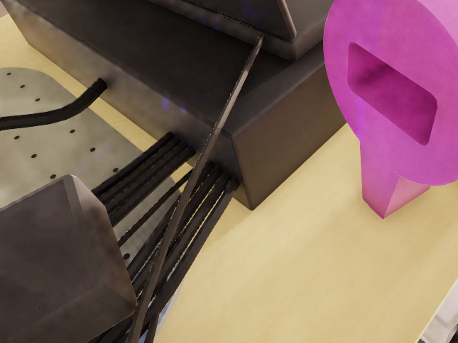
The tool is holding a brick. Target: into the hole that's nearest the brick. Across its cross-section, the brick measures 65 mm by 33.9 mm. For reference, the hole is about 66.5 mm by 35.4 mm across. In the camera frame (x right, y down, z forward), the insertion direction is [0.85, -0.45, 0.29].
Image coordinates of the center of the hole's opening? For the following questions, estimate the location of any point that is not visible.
(386, 92)
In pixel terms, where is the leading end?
(106, 236)
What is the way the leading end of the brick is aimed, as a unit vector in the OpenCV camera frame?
[0.85, -0.49, 0.20]
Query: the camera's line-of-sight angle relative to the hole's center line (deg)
56 degrees
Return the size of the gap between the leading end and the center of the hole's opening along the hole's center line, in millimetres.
158.5 mm
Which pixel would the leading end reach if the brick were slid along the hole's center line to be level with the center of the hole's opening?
(384, 88)
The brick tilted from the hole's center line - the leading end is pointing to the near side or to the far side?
near side
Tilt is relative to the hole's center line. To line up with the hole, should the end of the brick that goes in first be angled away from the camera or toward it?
away
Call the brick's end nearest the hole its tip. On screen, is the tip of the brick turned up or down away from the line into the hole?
up
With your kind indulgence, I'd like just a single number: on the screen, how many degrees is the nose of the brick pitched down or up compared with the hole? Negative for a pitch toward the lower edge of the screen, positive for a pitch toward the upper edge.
+2°
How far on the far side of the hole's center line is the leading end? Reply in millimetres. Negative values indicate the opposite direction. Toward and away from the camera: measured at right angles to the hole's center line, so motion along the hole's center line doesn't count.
+0.2
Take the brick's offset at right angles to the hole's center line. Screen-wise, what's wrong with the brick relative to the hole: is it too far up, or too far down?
It's too far up on the screen.
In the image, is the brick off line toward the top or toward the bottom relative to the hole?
Toward the top
